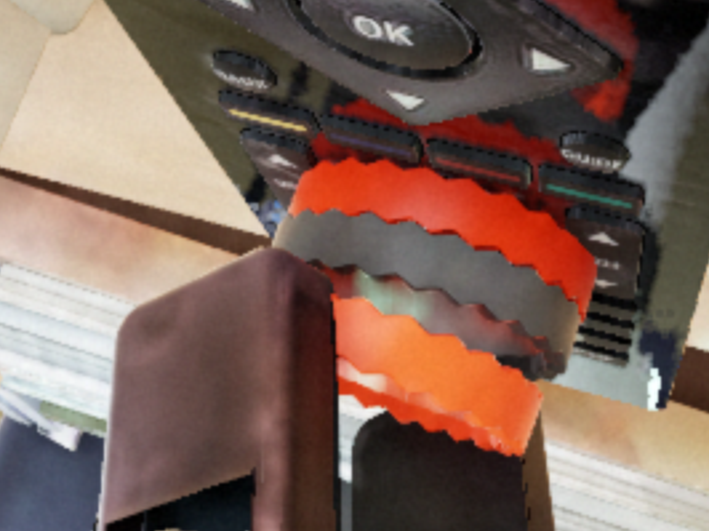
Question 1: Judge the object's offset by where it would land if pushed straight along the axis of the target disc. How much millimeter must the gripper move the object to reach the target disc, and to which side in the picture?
2.0 mm to the right
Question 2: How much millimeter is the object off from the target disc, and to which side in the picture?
2.0 mm to the left
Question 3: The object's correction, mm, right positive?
2.0 mm
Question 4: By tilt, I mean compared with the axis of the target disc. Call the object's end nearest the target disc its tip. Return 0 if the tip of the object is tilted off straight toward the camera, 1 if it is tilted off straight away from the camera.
0
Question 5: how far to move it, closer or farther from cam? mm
farther, 5.0 mm
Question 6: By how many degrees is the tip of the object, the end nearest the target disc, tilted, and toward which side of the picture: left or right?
4° to the right
